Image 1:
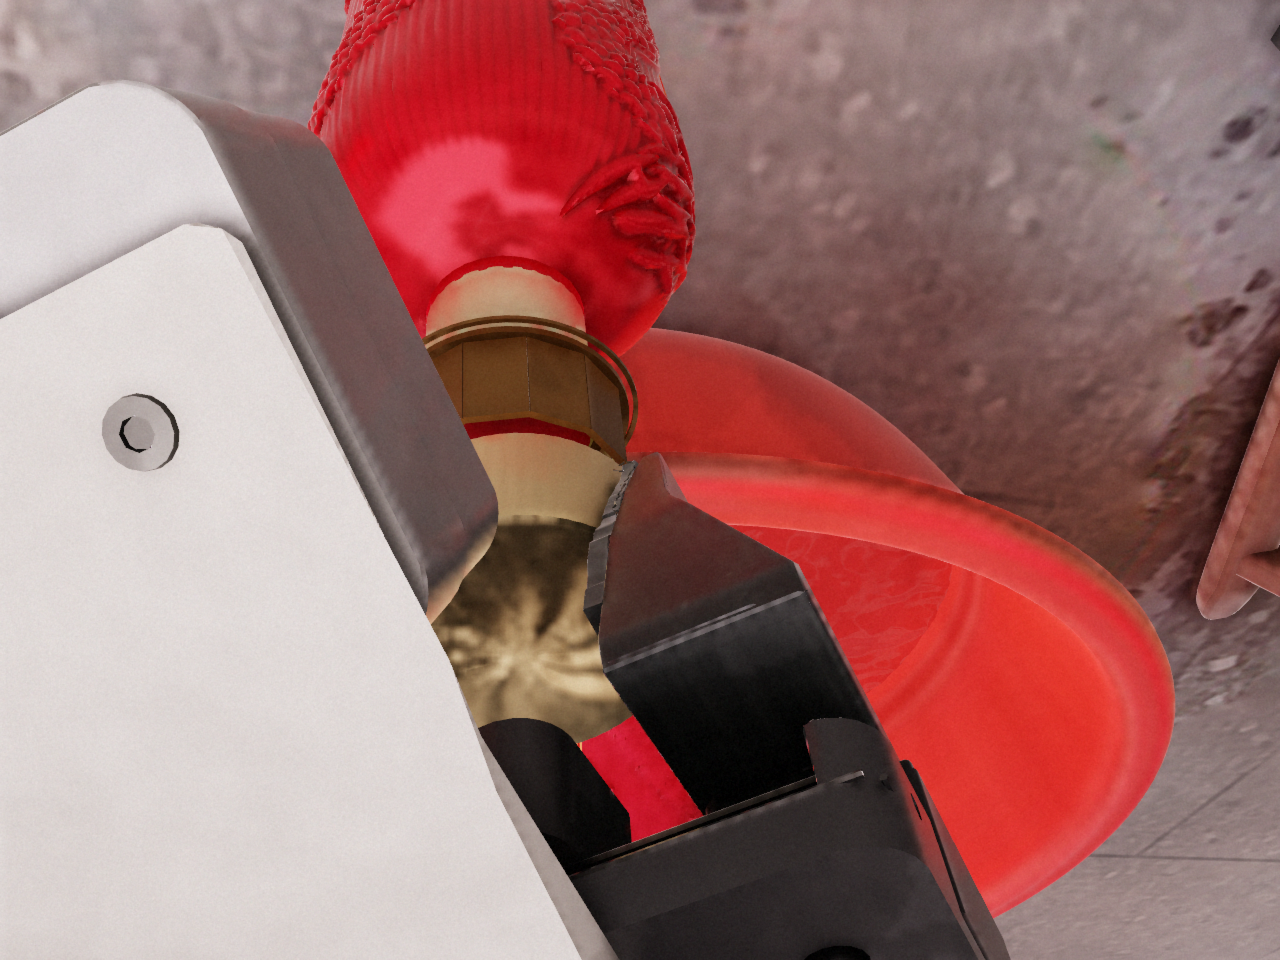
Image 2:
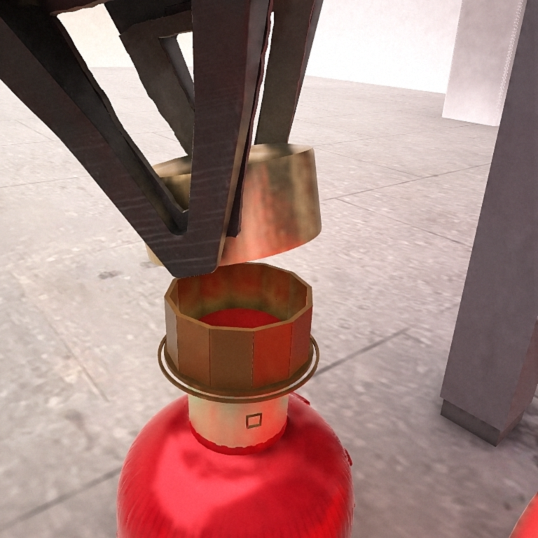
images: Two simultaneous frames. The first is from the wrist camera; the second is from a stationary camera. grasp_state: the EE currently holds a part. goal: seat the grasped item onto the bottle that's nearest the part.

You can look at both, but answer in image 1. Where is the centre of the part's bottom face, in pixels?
(518, 552)
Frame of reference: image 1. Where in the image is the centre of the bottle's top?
(512, 495)
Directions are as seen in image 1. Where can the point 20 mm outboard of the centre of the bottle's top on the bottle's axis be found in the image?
(515, 588)
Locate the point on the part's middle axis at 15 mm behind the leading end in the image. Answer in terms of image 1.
(520, 612)
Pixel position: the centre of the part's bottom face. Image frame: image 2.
(235, 241)
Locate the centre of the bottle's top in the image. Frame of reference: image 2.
(240, 291)
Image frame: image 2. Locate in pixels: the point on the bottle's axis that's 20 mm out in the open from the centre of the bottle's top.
(240, 224)
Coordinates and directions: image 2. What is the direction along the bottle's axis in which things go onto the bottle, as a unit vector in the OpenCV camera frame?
[-0.03, 0.90, 0.43]
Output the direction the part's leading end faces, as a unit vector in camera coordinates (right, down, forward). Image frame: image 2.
[0.16, 0.95, 0.29]
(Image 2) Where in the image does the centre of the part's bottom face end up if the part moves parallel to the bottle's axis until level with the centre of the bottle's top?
(235, 287)
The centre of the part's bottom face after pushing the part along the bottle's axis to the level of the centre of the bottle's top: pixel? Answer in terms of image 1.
(516, 486)
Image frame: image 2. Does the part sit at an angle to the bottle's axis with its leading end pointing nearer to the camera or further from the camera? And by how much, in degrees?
Nearer, 9 degrees
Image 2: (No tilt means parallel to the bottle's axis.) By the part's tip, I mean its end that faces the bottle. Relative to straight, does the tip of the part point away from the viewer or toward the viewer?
toward
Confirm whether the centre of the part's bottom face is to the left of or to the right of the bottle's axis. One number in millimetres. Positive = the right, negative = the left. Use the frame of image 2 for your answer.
-1
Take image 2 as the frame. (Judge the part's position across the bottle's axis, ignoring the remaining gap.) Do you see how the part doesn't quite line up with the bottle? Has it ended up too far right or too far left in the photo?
It's ended up too far left.
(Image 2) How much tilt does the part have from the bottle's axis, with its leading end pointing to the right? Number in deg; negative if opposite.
10
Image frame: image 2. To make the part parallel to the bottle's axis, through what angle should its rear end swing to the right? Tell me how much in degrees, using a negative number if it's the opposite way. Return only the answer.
10
